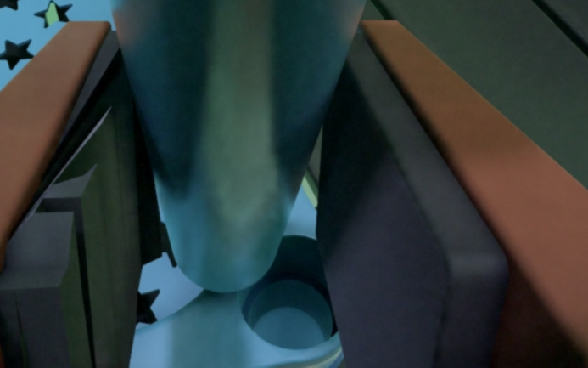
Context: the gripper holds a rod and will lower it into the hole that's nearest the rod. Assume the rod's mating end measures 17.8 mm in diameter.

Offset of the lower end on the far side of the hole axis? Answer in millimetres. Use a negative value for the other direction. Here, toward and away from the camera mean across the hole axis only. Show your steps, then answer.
Lower end at (225, 240), hole at (294, 288)
Gap along the axis ≈ 6.2 mm
Pushed straight in, it lands at (226, 255)
Its miss has a component of 33.8 px to the far side
Scale that way ≈ 5.65 px/mm
Offset = 33.8 / 5.65 = 6.0 mm
Final answer: 6.0

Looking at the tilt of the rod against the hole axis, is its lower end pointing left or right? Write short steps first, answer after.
Lower end at (225, 240)
50 mm back along its center line: (232, 80)
If it were straight, that would be at (202, 38)
The difference has a component of 32.3 px right
At about 10.05 px/mm, that's 32.3 / 10.05 = 3.2 mm
Its tail end leans asin(3.2 / 50) = 4° that way, so its lower end points left
Final answer: Left

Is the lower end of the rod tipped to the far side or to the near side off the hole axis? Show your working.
If it were straight, the rod would be seen about 24° from end-on
It's seen about 18° from end-on
Its tail end leans 24 - 18 = 6° to the near side, so its lower end points to the far side
Final answer: Far side

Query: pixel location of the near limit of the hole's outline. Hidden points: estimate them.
(296, 349)

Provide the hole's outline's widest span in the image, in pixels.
117

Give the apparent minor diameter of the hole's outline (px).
111

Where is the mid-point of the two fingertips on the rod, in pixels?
(235, 141)

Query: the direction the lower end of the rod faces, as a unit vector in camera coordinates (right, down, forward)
[-0.07, 0.51, 0.86]
